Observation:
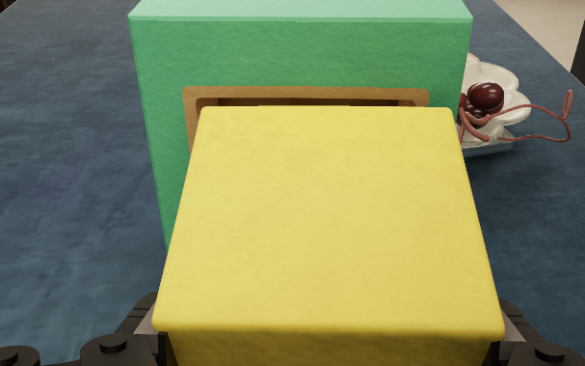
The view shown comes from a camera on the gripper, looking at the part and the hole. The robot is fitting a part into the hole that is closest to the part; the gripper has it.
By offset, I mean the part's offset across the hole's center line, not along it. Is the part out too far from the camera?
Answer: No
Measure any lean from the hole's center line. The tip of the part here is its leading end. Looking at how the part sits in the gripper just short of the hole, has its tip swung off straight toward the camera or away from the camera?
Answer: Its tip has swung 10° toward the camera.
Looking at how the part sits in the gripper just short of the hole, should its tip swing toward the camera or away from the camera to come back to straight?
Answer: Its tip should swing 10° away from the camera.
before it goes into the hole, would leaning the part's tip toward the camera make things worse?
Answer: yes
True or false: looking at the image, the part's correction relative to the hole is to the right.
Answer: False
